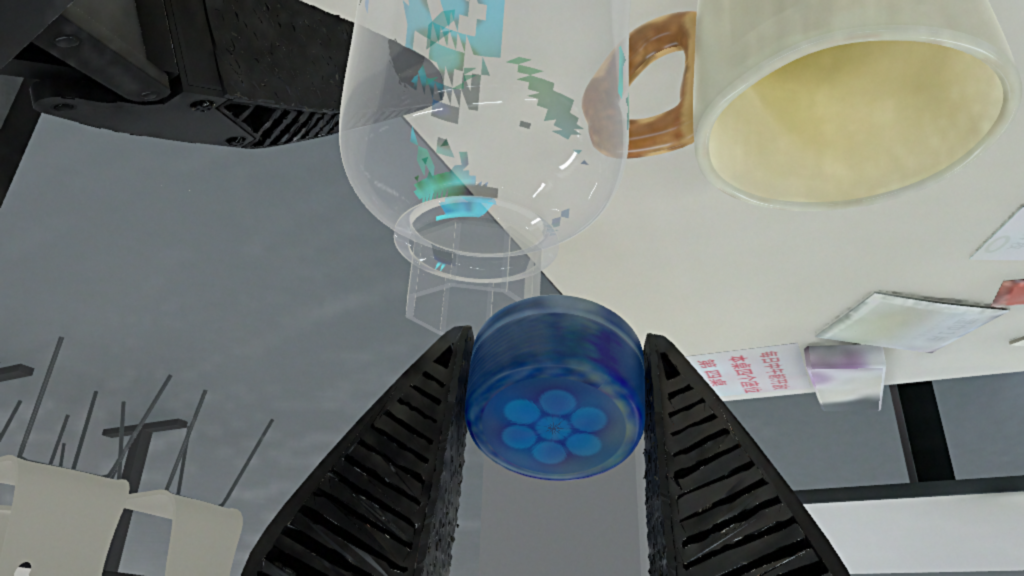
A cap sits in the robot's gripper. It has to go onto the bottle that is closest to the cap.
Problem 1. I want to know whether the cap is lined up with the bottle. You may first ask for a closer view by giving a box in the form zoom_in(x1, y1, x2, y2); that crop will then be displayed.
zoom_in(350, 60, 860, 570)
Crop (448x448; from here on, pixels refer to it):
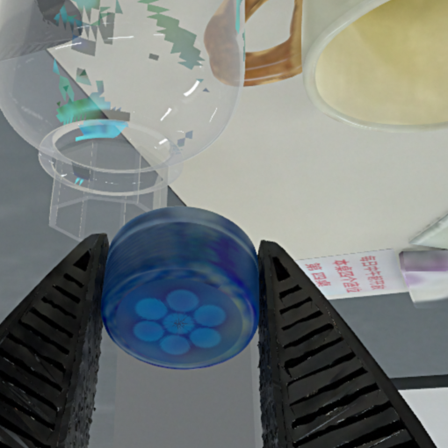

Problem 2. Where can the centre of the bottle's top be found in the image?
(106, 223)

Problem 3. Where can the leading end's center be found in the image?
(182, 262)

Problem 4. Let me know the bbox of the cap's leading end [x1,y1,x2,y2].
[108, 204, 257, 313]

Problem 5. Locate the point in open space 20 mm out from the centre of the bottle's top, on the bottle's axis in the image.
(98, 314)

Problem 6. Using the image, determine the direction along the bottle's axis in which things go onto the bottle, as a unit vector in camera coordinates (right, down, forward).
[0.05, -0.89, 0.45]

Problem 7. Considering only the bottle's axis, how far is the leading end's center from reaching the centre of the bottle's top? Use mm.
8 mm

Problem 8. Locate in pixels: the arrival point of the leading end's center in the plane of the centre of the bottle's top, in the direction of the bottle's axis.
(182, 229)

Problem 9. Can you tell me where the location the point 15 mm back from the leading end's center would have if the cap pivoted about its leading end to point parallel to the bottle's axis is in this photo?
(180, 333)

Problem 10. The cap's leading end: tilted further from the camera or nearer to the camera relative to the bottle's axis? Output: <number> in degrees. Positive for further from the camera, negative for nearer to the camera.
25

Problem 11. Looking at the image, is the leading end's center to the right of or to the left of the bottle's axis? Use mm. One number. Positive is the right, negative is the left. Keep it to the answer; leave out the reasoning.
16

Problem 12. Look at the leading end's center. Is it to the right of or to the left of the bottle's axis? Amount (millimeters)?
Right, 16 mm

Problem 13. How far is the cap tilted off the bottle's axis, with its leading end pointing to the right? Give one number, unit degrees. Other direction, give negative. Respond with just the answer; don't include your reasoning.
3

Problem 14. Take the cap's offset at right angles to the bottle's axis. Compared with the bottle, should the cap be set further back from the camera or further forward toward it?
Further forward

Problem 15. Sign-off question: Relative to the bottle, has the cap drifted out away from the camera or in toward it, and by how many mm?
Out away from the camera, 1 mm
